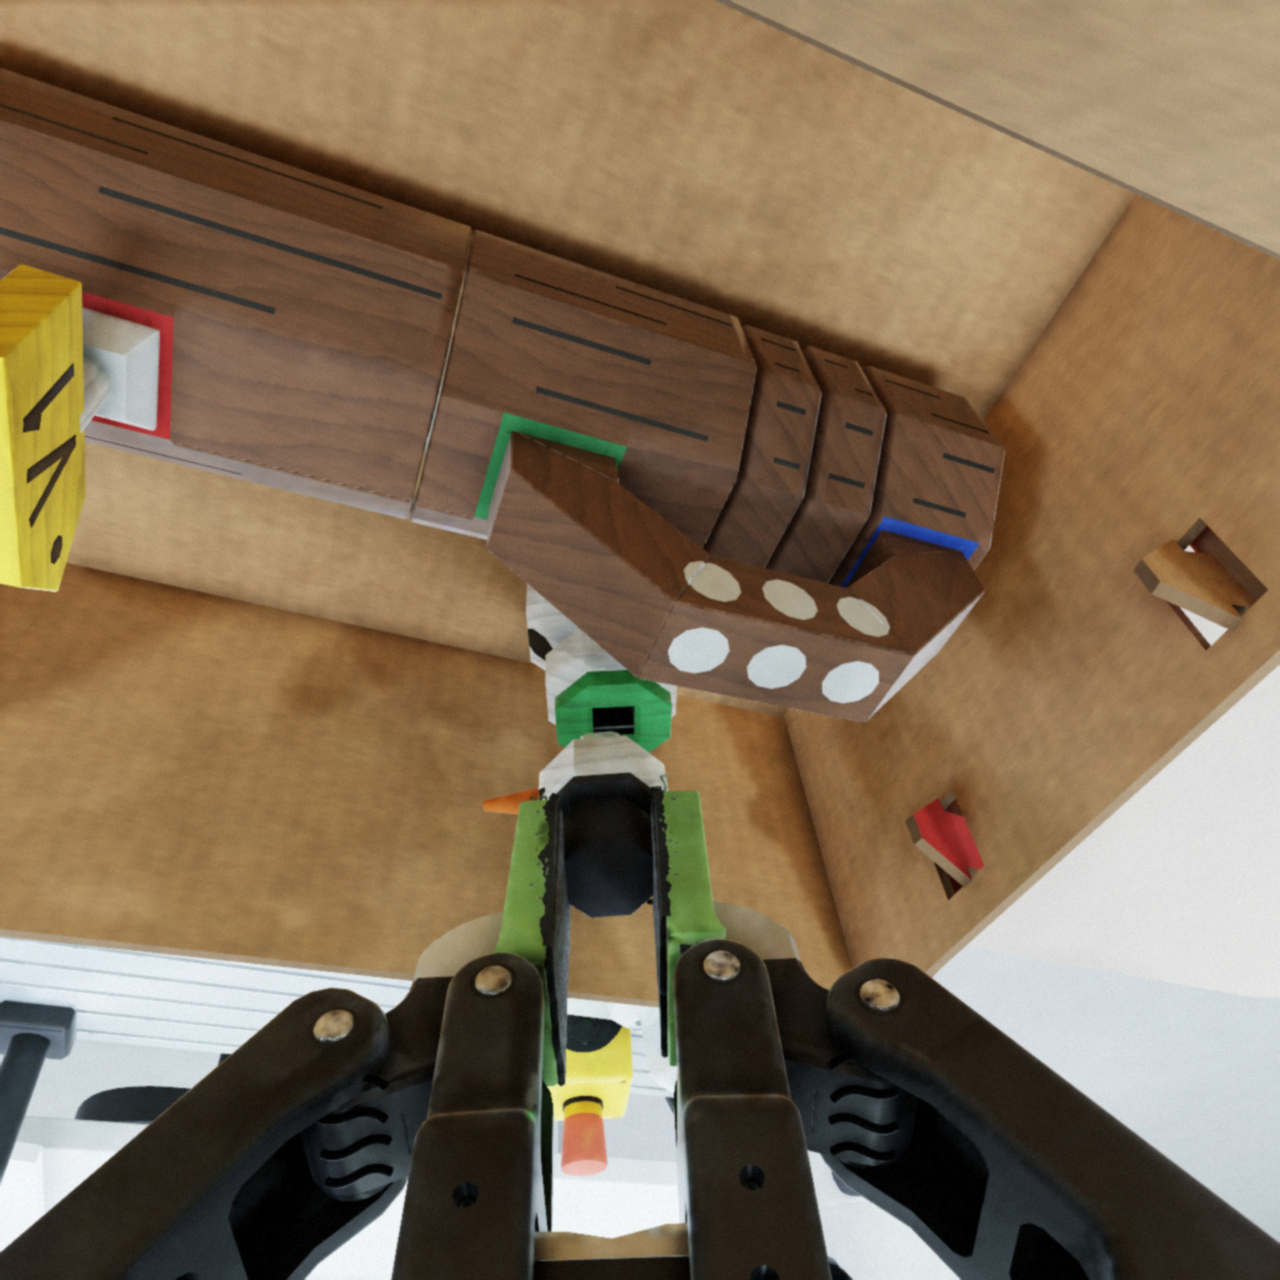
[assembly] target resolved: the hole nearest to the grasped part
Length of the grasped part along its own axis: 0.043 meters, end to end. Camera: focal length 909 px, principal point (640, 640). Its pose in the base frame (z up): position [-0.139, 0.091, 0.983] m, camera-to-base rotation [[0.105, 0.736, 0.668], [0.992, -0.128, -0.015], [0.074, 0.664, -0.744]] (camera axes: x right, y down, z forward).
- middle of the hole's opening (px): (613, 725)
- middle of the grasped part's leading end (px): (600, 742)
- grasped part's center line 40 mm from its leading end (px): (607, 867)
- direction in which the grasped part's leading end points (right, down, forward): [-0.07, -0.44, 0.90]
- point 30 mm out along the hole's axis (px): (622, 839)
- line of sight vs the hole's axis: 47.2°
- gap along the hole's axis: 5.4 mm
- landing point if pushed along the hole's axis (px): (599, 724)

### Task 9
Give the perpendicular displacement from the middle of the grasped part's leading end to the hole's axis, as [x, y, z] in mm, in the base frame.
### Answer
[0.9, 3.0, 0.0]

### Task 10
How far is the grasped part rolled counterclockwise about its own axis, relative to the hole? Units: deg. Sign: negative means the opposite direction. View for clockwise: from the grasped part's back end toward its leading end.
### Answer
1.4

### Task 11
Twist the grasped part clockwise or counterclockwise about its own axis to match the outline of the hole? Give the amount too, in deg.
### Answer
clockwise, 1.4°

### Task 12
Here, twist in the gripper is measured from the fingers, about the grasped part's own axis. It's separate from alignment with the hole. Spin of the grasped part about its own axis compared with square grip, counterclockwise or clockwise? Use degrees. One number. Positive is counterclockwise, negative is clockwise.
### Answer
1.1

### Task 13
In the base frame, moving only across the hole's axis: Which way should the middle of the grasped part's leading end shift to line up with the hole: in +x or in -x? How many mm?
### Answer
+x, 0.9 mm

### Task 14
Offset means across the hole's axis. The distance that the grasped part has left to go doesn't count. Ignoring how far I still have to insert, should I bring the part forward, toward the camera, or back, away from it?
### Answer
I should bring it back.

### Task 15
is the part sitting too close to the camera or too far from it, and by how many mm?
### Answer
too close to the camera, 0.7 mm

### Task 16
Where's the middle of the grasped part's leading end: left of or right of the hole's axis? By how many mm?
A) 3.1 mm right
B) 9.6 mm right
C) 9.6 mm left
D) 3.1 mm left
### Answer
D

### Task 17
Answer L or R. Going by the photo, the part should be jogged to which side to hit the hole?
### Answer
R

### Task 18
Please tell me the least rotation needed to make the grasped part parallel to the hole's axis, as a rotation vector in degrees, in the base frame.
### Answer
[2, 16, 0]

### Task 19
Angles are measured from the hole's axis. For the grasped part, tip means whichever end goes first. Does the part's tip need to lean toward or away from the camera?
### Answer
It needs to lean toward the camera.
